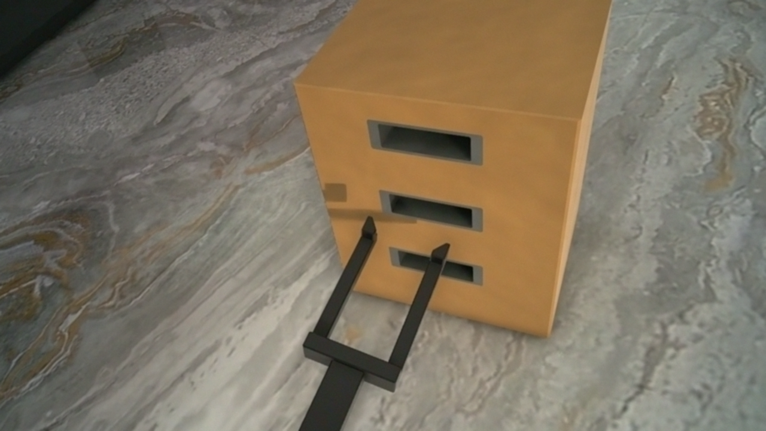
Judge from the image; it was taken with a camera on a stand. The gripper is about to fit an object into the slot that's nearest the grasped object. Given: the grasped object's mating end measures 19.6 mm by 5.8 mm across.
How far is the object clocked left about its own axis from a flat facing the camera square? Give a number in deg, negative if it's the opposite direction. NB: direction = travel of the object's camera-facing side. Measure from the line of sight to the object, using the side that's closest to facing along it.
+9
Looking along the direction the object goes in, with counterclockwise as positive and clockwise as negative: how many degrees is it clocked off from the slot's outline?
-12°
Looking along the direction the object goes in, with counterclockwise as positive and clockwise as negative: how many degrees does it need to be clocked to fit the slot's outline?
12°
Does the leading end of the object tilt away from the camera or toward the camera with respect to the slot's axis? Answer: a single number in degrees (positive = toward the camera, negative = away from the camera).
+5
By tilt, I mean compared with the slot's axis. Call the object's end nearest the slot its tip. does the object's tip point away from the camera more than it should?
no
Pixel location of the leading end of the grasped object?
(408, 236)
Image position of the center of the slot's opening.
(430, 210)
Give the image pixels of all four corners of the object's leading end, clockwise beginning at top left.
(368, 214), (450, 243), (447, 257), (367, 229)
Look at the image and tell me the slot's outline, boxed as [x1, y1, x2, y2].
[388, 193, 472, 228]
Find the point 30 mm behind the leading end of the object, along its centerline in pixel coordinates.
(356, 351)
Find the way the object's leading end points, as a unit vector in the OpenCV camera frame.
[0.37, -0.75, 0.55]
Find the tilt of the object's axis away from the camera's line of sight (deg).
57 deg
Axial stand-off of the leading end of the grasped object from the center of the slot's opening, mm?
9.5 mm
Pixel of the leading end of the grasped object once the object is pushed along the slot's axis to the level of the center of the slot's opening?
(421, 206)
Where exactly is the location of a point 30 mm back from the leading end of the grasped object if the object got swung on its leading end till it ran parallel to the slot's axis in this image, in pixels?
(357, 347)
